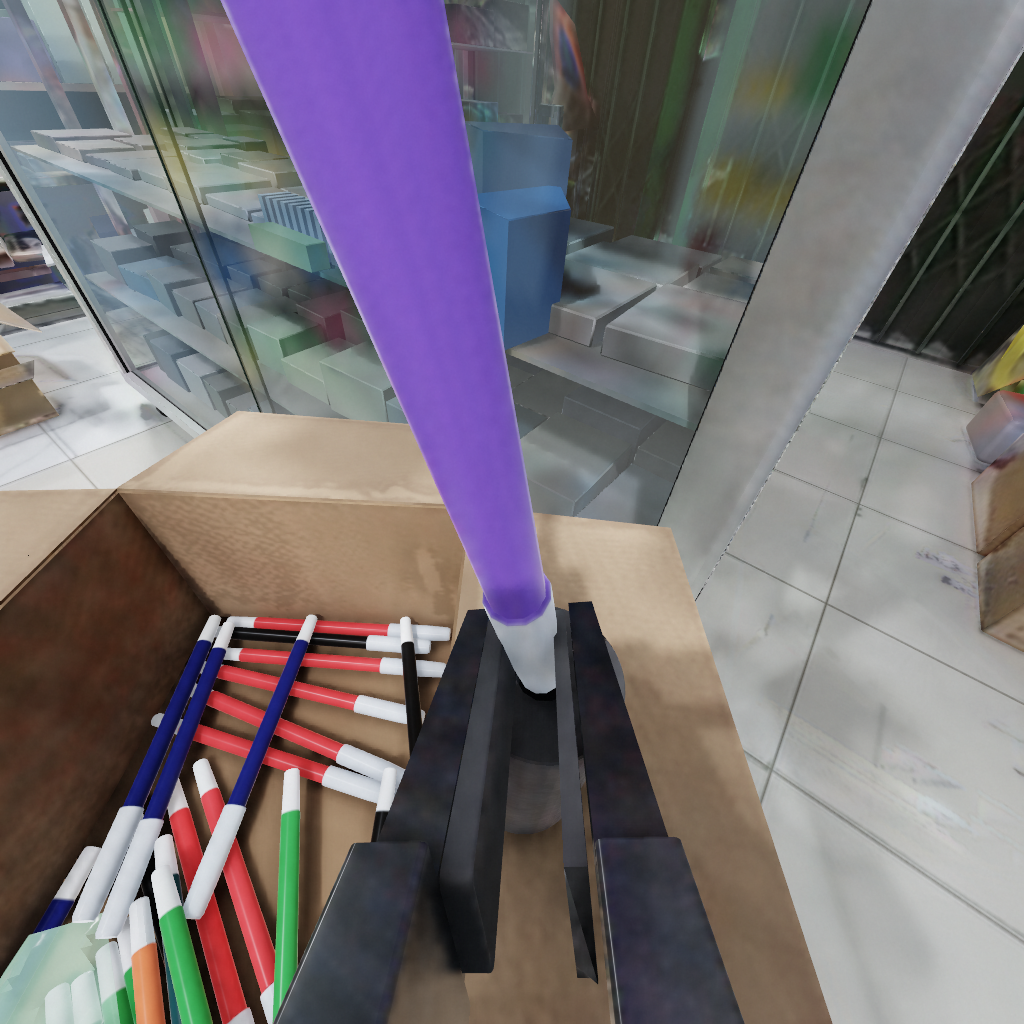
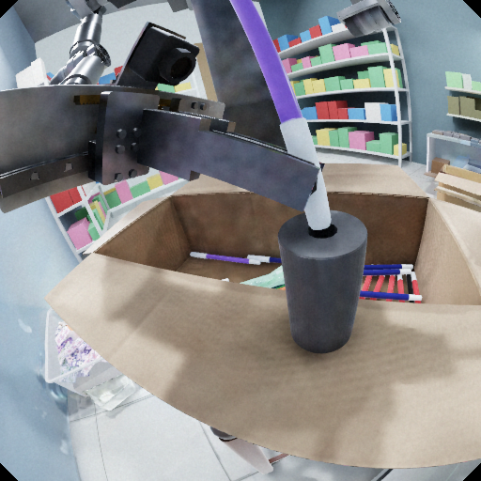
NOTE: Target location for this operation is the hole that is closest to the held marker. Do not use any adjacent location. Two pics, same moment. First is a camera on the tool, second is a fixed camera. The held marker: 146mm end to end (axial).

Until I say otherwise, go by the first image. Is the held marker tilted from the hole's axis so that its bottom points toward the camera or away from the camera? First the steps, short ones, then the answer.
Bottom at (541, 673)
50 mm back along its center line: (505, 555)
If it were straight, that would be at (579, 497)
The difference has a component of 63.7 px toward the camera
At about 5.81 px/mm, that's 63.7 / 5.81 = 11.0 mm
Its back end leans asin(11.0 / 50) = 13° that way, so its bottom points away from the camera
Final answer: away
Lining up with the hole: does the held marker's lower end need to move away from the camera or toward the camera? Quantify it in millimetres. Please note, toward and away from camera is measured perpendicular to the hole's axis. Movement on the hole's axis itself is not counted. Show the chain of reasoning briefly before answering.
The first image: bottom at (541, 673), hole at (543, 673)
The second image: bottom at (320, 226), hole at (322, 229)
Let g be the gap along the axis, d the offset away from the first image's camera, and s the offset to the right in the first image
s ≈ -0.4 mm
In the first image it looks -0.1 mm out along the axis: 0.45 g + 0.9 d = -0.1
In the second image it looks 1.3 mm out along the axis: 0.86 g - 0.19 d - 0.48 s = 1.3
Solving: g = 1.1 mm, d = -0.7 mm
Final answer: away, 0.7 mm
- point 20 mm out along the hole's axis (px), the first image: (554, 622)
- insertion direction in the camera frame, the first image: [-0.05, 0.71, 0.70]
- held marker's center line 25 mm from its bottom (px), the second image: (304, 161)
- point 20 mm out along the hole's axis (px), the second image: (318, 179)
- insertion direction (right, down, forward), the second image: [0.22, 0.83, 0.51]
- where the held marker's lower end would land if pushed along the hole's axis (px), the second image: (321, 229)
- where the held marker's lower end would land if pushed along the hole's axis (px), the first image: (540, 676)
